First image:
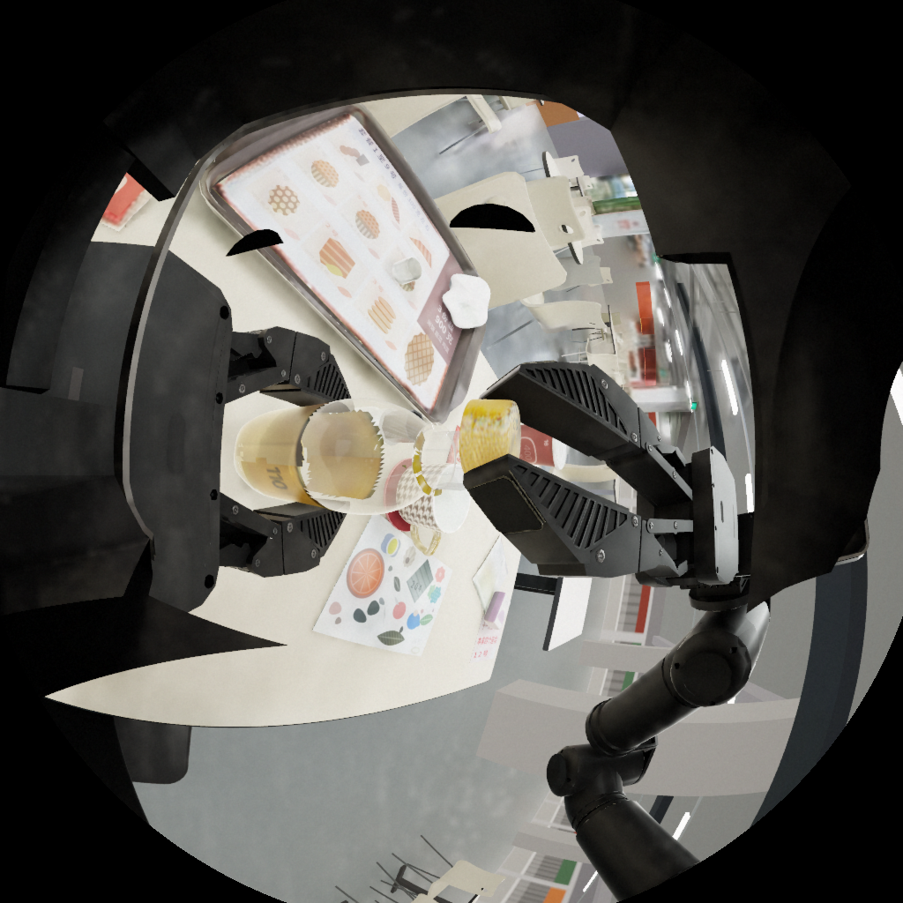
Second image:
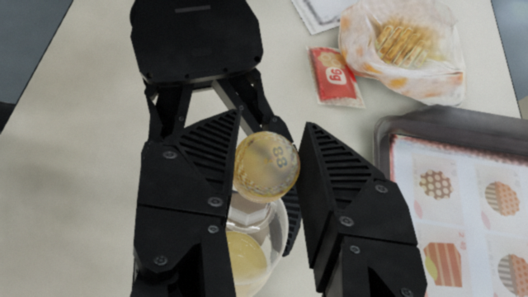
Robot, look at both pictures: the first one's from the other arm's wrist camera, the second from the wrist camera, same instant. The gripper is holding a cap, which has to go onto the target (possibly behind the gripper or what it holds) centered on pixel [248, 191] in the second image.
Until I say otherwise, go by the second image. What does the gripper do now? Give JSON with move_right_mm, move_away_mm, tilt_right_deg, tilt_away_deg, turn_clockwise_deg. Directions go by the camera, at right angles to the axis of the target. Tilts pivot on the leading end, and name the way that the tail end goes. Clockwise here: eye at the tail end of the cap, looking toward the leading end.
{"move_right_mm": -4.0, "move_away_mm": -9.5, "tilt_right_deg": -5, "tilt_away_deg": 11, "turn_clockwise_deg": 0}
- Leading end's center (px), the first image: [472, 439]
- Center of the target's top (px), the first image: [467, 460]
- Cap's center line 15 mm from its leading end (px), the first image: [510, 440]
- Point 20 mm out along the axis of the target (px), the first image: [512, 461]
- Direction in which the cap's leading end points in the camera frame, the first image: [-0.94, -0.05, 0.35]
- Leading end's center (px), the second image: [261, 171]
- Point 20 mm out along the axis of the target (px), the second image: [252, 174]
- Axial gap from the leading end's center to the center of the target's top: 6 mm
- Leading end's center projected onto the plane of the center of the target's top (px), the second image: [260, 176]
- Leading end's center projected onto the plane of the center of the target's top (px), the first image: [459, 439]
